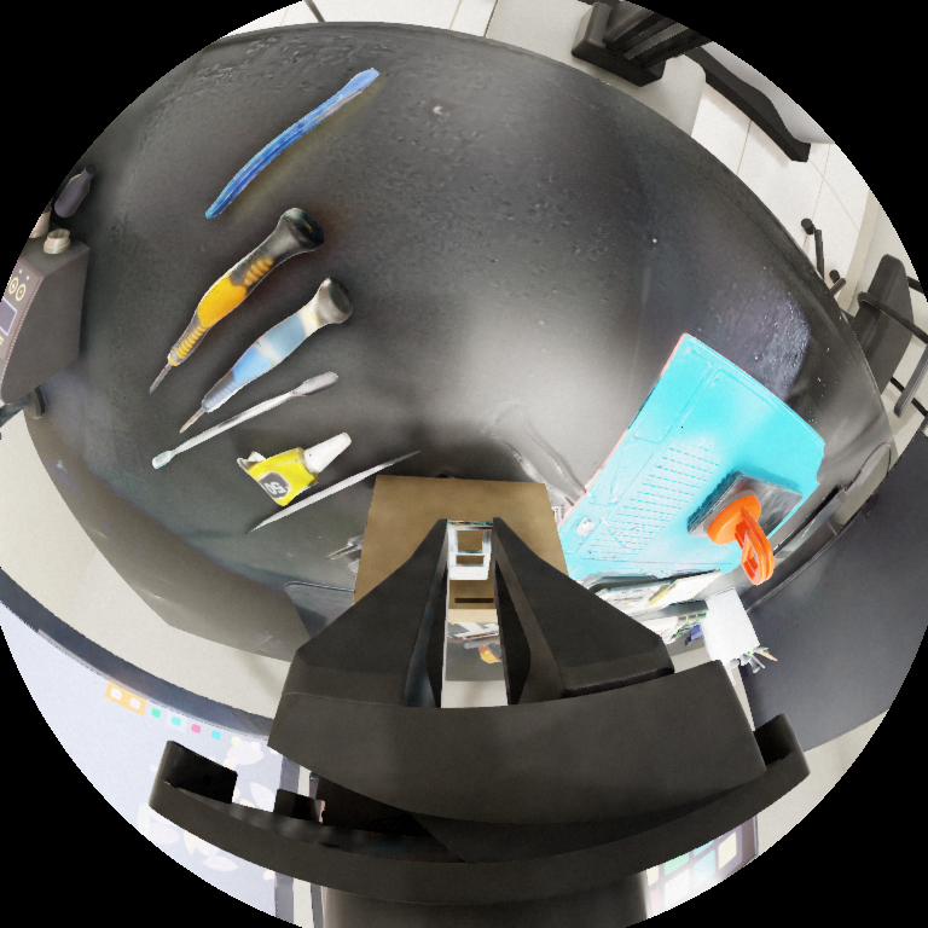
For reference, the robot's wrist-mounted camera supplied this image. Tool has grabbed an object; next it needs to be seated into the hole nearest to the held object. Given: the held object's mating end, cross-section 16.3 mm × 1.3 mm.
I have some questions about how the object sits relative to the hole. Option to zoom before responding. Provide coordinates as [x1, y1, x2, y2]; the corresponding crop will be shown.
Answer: [380, 500, 520, 640]
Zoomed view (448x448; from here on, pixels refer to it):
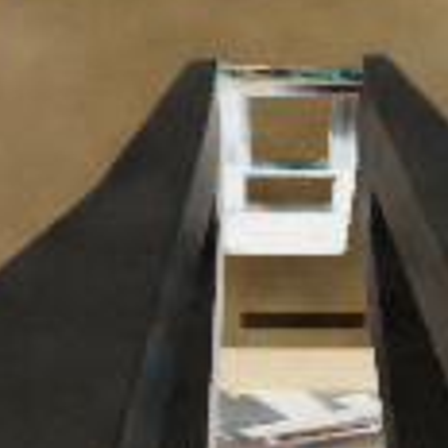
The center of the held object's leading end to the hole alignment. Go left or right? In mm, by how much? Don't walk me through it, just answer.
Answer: Right, 5 mm
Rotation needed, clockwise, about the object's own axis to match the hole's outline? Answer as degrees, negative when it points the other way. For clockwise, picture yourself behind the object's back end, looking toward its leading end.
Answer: -2
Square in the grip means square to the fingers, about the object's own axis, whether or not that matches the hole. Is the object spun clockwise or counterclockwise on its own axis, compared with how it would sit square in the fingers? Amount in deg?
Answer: Clockwise, 1°
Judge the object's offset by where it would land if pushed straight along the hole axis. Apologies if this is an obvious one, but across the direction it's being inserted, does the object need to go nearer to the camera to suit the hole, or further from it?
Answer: nearer
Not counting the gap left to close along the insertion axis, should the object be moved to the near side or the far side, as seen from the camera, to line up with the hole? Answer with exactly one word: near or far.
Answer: near
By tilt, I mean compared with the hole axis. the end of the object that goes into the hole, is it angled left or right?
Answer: right
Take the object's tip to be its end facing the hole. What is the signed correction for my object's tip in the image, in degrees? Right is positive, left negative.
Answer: -4°
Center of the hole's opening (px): [304, 321]
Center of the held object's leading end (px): [283, 251]
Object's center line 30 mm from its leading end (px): [293, 115]
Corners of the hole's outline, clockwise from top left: [240, 311], [365, 312], [367, 329], [241, 328]
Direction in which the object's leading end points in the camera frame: [-0.03, 0.76, 0.65]
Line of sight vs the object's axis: 30°
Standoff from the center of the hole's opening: 12 mm
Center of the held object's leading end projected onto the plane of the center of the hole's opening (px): [273, 290]
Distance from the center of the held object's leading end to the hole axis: 6 mm
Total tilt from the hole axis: 4°
